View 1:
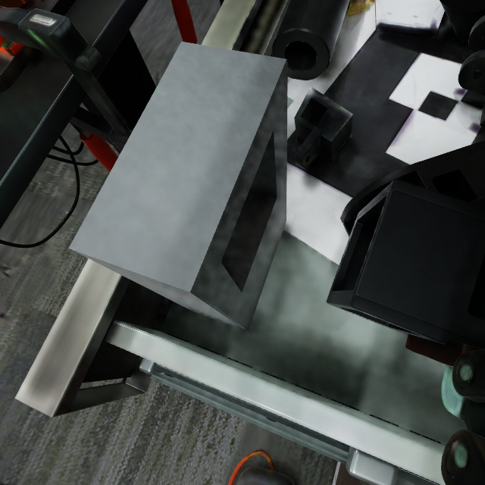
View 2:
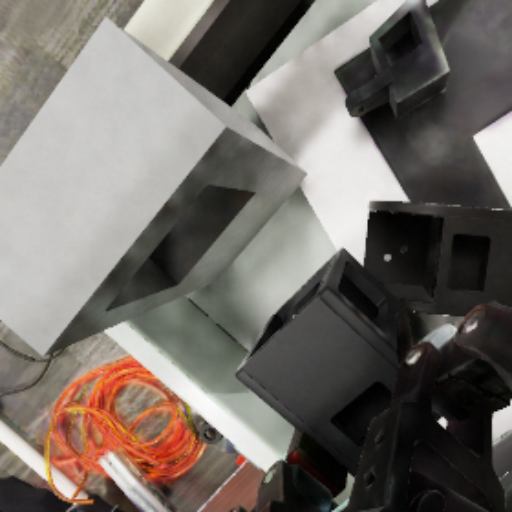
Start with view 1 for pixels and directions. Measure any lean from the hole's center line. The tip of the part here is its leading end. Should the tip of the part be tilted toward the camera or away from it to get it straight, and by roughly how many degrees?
Away from the camera, 5.0°
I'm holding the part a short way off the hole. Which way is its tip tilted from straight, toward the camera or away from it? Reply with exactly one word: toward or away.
toward
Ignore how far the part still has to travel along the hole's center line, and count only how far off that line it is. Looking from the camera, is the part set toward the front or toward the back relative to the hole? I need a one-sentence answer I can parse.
It is set toward the back.
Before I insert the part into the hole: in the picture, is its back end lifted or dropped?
Dropped
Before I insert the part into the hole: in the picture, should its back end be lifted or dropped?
Lifted
